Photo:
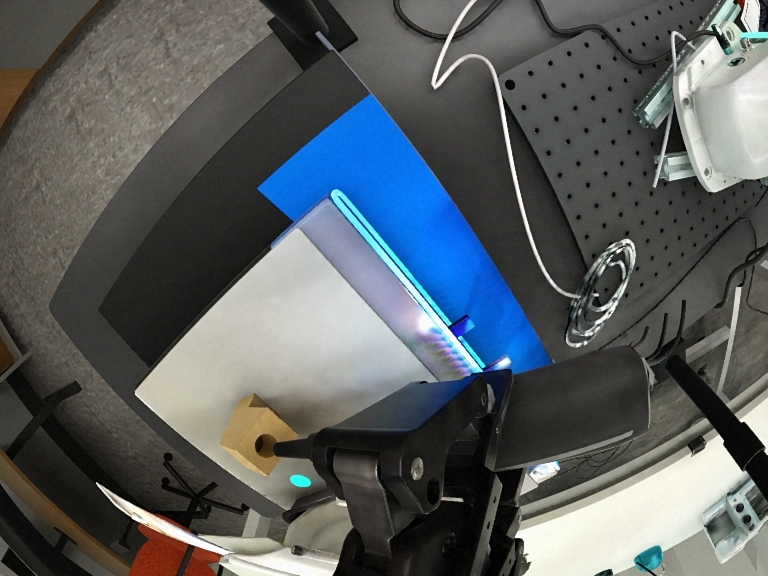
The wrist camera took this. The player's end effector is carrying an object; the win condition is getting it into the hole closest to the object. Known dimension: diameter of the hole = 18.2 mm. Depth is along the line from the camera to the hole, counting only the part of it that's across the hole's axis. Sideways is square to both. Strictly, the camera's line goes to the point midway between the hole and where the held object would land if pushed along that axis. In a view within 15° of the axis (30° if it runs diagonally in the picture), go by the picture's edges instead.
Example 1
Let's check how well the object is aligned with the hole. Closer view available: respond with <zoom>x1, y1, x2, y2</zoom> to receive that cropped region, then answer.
<zoom>210, 390, 310, 490</zoom>
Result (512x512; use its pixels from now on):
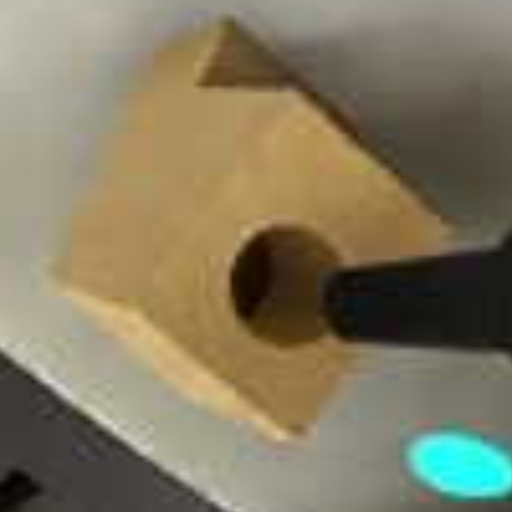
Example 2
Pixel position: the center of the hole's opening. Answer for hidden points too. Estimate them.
(289, 286)
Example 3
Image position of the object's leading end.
(349, 305)
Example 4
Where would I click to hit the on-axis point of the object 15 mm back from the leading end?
(442, 302)
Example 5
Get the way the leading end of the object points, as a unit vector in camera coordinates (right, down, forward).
[-0.91, 0.26, 0.32]
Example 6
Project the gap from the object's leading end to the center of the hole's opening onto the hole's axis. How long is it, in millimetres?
28.7 mm
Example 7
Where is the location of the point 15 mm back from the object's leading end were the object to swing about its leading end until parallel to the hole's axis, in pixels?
(402, 318)
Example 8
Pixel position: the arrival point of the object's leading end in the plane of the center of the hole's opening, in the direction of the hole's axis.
(263, 284)
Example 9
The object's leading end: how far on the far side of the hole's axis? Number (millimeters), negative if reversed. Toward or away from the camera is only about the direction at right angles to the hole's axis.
-3.9
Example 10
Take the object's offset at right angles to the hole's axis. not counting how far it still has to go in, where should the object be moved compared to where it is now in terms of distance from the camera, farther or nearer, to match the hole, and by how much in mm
farther, 3.9 mm
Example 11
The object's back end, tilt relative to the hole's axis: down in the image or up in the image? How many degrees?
Up, 11°
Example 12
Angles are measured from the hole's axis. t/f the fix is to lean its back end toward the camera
true
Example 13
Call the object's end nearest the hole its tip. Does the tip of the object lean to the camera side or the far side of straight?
It leans to the camera side, by 23°.
